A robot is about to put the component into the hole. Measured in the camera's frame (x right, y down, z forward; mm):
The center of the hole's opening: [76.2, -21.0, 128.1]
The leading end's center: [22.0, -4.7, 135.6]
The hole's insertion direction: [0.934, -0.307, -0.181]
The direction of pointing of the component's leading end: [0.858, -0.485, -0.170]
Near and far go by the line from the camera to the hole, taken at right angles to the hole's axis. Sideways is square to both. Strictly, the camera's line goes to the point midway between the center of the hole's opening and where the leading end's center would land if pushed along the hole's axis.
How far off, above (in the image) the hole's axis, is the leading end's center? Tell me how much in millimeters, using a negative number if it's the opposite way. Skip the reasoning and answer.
1
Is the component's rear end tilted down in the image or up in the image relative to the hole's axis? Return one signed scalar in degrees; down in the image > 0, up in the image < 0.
11
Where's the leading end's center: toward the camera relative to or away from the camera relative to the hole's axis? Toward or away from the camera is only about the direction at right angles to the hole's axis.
Toward
